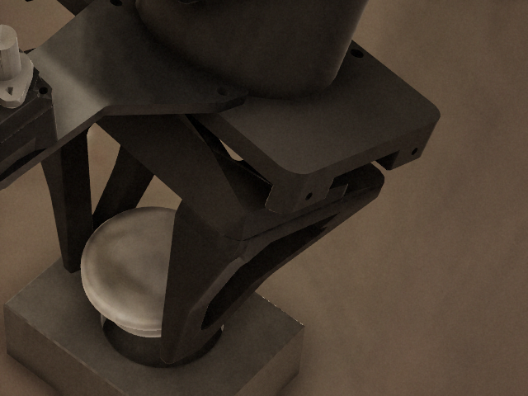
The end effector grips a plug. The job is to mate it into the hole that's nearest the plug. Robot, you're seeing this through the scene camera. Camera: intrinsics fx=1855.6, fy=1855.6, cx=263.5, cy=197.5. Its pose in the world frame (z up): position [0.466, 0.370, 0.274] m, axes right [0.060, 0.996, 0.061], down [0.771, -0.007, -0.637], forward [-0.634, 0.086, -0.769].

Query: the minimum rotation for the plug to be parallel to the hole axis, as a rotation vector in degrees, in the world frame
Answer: [-2, -3, 0]

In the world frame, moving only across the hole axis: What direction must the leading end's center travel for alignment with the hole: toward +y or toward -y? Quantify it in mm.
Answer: +y, 2.9 mm

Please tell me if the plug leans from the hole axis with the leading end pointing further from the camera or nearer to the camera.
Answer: further

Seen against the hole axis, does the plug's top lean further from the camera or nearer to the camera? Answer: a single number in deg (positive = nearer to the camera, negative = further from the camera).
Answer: 3

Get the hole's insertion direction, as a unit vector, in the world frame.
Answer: [0.00, 0.00, -1.00]

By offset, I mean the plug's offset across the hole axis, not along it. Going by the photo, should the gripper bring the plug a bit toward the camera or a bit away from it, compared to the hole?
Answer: A bit toward the camera, 1.0 mm.

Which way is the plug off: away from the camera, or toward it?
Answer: away

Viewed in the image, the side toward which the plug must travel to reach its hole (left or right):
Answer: Right

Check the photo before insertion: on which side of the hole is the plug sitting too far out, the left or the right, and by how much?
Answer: The left, 3.0 mm

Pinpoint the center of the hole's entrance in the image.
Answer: [162, 316]

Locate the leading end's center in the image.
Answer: [153, 294]

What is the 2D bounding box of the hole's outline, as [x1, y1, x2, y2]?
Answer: [100, 267, 224, 368]

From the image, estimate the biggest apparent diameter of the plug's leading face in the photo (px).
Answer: 102 px

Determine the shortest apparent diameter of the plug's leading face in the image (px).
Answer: 85 px

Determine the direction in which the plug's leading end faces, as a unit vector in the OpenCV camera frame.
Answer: [-0.02, 0.59, 0.81]

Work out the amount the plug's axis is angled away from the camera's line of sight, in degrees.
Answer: 33°

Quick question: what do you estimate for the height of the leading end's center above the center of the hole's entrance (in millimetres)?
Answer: 9.7 mm

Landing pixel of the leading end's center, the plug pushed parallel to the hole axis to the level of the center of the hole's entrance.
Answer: [152, 313]

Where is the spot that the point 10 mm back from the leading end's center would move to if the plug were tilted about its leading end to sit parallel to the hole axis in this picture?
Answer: [153, 274]
